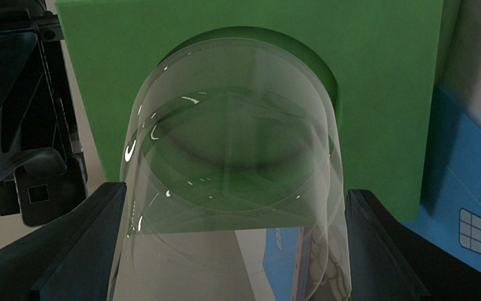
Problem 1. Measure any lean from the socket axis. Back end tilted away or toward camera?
toward
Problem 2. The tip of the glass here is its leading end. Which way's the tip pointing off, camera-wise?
Away from the camera.
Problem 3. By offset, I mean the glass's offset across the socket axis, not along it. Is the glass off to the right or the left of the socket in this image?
The left
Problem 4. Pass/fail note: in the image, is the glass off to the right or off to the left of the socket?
Off to the left
